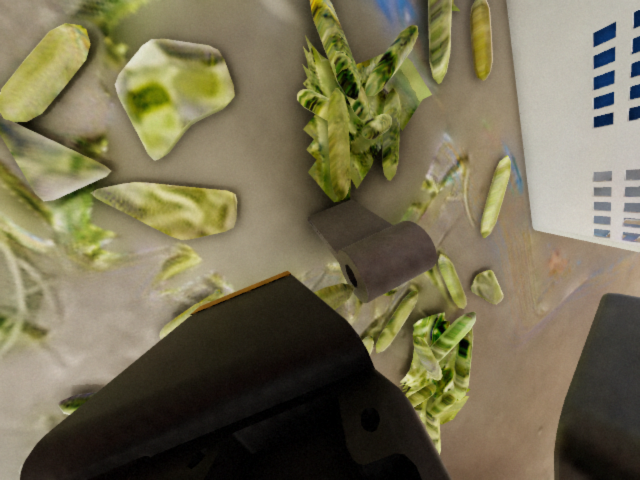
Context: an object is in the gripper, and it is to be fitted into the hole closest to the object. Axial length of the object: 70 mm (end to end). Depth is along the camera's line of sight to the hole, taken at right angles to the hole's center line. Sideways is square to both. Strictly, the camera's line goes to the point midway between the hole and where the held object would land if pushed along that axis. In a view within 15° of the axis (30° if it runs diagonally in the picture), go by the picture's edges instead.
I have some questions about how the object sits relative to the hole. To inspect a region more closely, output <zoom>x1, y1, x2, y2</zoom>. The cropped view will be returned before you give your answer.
<zoom>320, 240, 420, 340</zoom>
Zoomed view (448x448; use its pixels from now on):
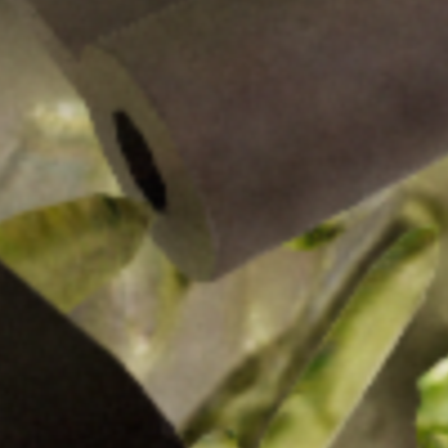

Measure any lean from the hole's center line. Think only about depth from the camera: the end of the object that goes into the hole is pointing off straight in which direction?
Toward the camera

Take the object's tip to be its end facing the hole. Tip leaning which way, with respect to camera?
Toward the camera.
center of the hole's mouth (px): x=140, y=162
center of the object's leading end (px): x=152, y=209
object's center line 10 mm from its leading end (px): x=75, y=245
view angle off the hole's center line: 75°
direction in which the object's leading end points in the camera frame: [0.91, -0.40, 0.12]
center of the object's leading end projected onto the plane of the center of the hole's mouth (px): x=160, y=204
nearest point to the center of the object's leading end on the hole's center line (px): x=131, y=166
